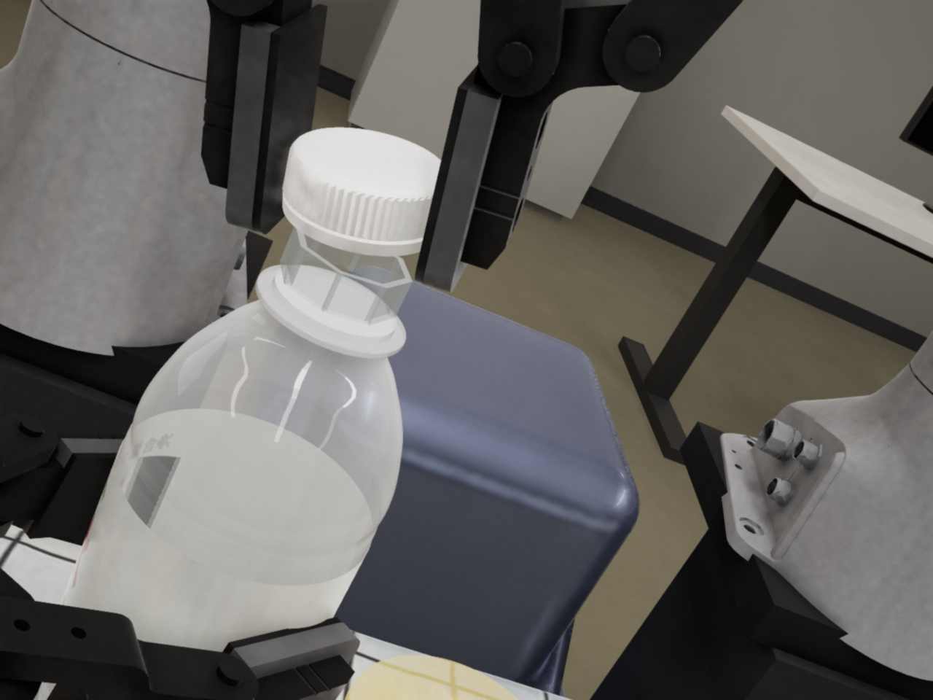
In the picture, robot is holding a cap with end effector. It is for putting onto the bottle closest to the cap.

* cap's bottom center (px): (361, 218)
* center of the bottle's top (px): (353, 252)
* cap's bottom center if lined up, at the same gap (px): (369, 217)
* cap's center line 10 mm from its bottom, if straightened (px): (382, 170)
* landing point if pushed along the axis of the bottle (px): (345, 254)

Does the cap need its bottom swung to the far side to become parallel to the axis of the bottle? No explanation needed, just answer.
no

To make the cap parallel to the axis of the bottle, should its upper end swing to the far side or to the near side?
far side

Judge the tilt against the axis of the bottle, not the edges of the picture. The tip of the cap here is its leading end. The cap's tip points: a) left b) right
b

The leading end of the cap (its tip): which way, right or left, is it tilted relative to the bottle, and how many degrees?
Right, 12°

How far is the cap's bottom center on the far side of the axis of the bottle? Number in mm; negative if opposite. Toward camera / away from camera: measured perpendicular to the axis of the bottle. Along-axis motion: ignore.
-2
